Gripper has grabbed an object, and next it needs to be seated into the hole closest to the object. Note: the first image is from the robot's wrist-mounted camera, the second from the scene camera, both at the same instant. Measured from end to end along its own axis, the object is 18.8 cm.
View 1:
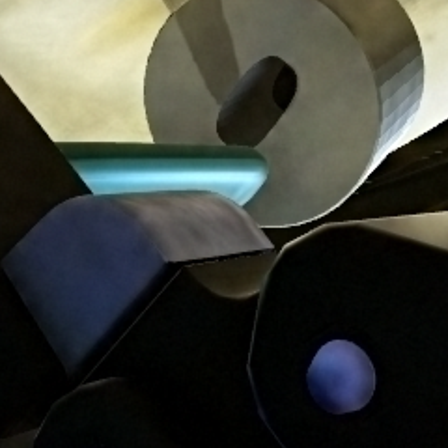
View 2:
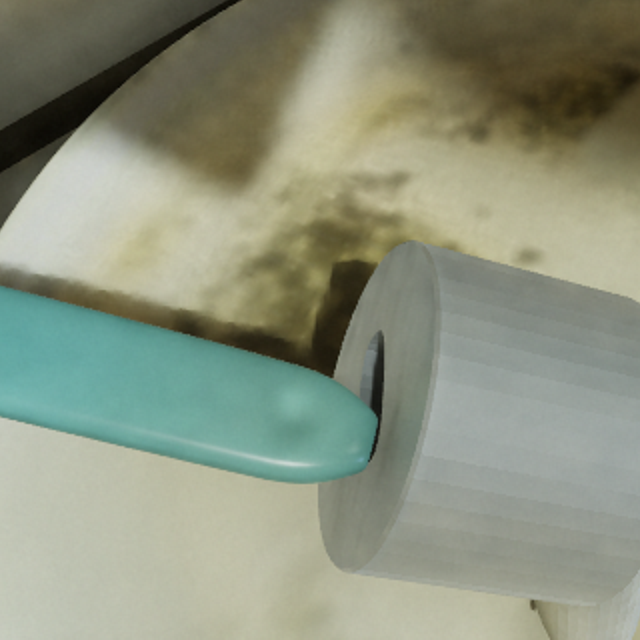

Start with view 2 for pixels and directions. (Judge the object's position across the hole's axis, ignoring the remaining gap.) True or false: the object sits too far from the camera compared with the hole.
False
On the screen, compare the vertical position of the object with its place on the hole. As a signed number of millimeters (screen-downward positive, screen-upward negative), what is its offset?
+5.9 mm
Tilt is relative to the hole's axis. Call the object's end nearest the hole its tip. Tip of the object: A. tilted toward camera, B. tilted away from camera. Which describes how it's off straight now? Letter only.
A
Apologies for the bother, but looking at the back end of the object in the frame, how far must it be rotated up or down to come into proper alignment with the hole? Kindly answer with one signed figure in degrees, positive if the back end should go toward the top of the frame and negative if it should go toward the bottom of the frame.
-2.9°
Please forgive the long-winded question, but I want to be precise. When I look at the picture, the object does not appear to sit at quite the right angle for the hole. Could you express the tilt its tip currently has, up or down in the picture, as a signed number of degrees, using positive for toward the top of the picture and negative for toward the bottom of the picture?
-2.9°
